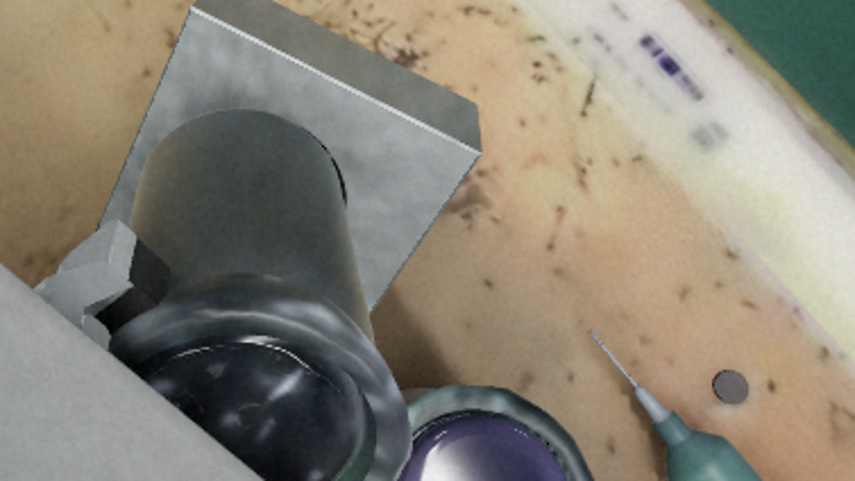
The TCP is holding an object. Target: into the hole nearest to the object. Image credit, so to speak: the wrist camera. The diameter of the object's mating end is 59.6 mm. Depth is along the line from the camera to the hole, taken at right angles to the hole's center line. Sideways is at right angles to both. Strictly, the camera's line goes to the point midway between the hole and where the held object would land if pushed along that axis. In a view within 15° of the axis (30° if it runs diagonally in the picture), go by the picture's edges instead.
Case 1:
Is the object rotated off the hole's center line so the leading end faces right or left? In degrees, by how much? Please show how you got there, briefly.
Leading end at [239, 195]
50 mm back along its center line: [238, 298]
If it were straight, that would be at [194, 294]
The difference has a component of 42.2 px right
At about 4.12 px/mm, that's 42.2 / 4.12 = 10.2 mm
Its back end leans asin(10.2 / 50) = 12° that way, so its leading end points left
Answer: Left, 12 deg
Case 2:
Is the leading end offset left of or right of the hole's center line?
Left
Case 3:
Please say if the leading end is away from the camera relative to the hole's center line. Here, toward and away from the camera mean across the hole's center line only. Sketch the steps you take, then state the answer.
Leading end at [239, 195], hole at [252, 196]
Gap along the axis ≈ 17.0 mm
Pushed straight in, it lands at [250, 169]
Its miss has a component of 24.2 px toward the camera
Scale that way ≈ 2.7 px/mm
Offset = 24.2 / 2.7 = 9.0 mm
Answer: No
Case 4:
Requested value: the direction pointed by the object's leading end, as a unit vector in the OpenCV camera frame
[0.01, -0.45, 0.90]
